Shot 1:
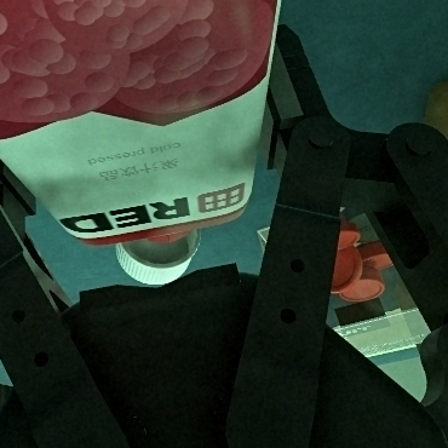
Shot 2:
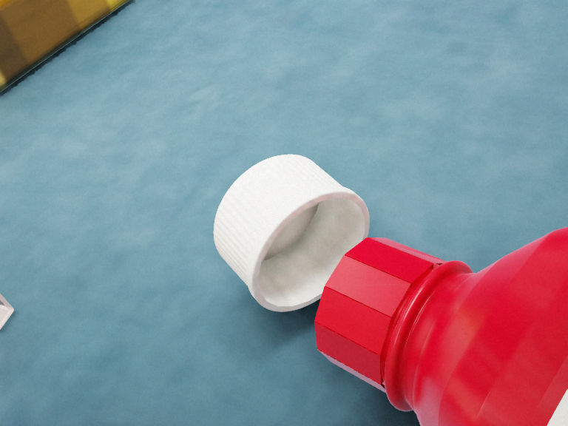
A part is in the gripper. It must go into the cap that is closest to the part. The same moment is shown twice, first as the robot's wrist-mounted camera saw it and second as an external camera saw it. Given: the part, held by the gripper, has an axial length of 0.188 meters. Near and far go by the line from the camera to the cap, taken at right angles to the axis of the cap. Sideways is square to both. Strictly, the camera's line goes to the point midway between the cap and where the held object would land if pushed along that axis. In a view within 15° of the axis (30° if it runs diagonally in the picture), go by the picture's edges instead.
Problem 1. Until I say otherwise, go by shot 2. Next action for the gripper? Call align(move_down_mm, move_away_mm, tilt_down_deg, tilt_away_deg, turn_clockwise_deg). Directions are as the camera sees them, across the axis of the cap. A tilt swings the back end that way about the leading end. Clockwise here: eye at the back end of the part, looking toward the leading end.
align(-0.4, -1.5, 17, 2, 0)
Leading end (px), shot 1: (163, 205)
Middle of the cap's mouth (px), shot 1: (159, 228)
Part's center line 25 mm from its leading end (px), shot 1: (157, 182)
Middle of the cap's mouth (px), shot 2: (314, 254)
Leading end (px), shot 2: (358, 299)
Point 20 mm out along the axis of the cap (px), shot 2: (362, 301)
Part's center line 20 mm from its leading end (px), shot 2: (428, 332)
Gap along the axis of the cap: 18.1 mm
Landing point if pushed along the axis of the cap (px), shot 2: (315, 257)
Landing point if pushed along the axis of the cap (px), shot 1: (158, 225)
